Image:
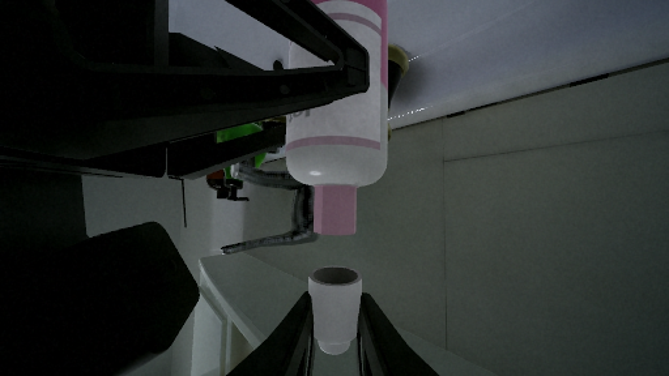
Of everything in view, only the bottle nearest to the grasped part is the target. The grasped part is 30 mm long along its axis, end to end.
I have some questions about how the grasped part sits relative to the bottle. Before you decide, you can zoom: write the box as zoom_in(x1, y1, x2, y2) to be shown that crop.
zoom_in(260, 206, 430, 376)
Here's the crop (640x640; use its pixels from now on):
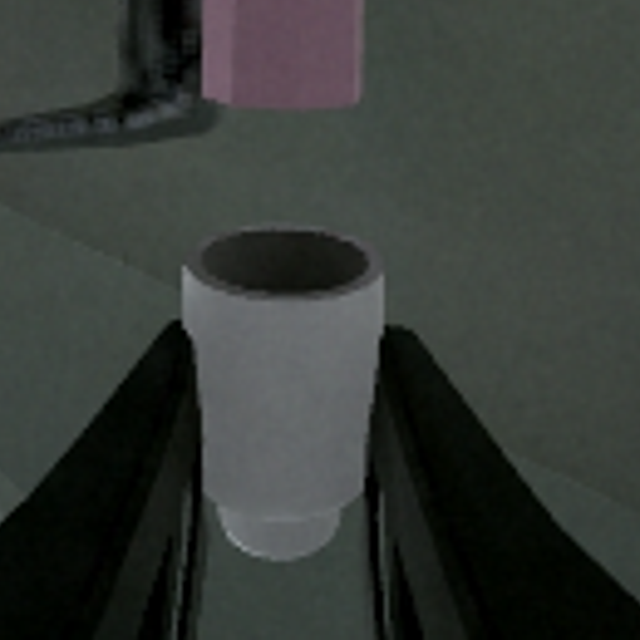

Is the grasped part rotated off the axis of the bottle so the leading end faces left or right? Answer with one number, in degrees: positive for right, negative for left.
0.1

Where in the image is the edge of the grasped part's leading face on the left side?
(185, 255)

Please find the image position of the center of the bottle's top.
(283, 96)

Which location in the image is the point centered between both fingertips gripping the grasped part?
(281, 375)

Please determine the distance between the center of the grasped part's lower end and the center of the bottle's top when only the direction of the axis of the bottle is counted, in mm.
20

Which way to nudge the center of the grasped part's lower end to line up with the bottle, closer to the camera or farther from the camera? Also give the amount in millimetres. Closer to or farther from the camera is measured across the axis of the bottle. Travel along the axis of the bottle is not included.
Can't tell exactly from this view: somewhere between 7 mm closer and 9 mm farther. I'd look again from closer, or from another side.

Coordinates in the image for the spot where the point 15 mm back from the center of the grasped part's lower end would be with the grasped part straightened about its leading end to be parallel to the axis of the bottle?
(282, 388)

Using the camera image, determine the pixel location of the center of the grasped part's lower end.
(284, 257)

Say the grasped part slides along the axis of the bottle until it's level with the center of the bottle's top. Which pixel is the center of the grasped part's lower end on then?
(287, 90)
